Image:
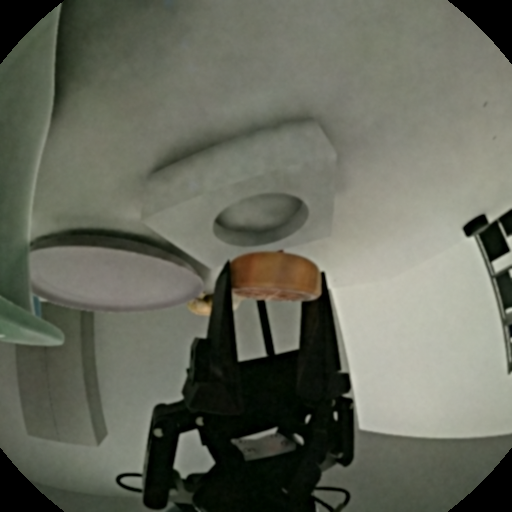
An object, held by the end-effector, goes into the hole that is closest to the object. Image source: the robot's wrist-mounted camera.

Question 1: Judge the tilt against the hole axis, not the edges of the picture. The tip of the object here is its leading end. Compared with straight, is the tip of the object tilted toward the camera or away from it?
The tip is tilted 3° toward the camera.
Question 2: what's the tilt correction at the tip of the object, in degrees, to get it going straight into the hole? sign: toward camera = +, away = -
-3°
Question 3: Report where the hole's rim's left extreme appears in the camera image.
(214, 235)
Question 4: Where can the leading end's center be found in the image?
(274, 262)
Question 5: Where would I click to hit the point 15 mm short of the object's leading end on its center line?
(272, 287)
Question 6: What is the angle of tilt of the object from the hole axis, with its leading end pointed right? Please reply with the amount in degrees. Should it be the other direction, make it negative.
+15
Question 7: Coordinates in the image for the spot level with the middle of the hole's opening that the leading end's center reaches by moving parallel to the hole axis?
(266, 229)
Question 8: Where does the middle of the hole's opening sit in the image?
(261, 224)
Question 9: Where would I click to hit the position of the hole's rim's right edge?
(308, 214)
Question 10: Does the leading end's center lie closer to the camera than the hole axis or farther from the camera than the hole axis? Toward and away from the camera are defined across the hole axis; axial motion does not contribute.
Farther
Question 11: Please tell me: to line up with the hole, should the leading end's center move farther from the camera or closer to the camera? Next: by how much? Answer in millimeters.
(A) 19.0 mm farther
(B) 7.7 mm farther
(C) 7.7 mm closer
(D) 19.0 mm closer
C
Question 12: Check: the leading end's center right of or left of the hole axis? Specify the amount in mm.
2.4 mm right
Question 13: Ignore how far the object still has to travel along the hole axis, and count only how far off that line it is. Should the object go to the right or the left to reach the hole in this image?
The left
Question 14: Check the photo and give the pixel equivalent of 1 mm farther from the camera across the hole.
0.8
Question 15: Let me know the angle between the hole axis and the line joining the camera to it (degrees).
60
